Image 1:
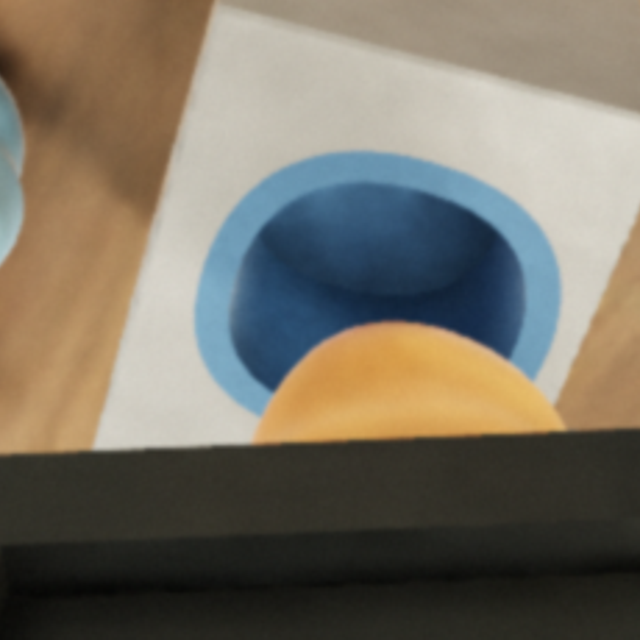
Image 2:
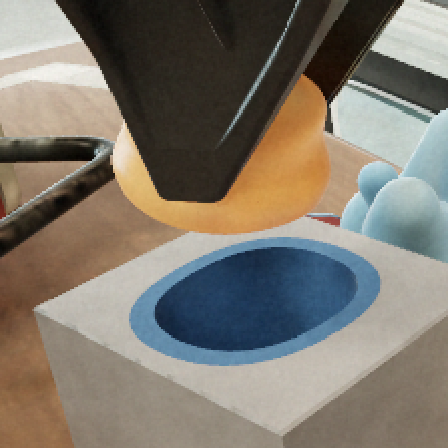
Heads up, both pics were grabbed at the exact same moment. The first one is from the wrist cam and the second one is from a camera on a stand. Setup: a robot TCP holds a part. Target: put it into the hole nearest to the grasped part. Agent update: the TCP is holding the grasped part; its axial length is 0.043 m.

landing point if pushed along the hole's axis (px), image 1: (406, 307)

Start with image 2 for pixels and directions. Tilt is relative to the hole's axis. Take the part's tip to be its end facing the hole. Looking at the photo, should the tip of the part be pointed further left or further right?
It should be pointed further right.
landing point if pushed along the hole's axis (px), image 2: (248, 304)
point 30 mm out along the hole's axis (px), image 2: (232, 161)
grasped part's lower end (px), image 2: (225, 184)

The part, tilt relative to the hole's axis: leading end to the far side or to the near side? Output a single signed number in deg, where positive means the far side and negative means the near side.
8.4

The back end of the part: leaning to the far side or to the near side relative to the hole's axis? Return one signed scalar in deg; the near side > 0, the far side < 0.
8.4
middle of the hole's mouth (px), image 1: (377, 309)

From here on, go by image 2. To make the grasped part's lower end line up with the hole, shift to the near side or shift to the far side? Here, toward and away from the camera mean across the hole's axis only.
far side

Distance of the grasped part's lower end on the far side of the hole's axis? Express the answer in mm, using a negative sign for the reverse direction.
-3.2
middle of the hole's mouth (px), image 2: (257, 294)
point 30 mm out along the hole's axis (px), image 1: (371, 493)
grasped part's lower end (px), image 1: (406, 470)

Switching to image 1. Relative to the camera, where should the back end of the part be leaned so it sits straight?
Away from the camera

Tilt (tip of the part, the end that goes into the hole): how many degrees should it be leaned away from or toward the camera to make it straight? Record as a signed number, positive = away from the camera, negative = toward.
-13.3°
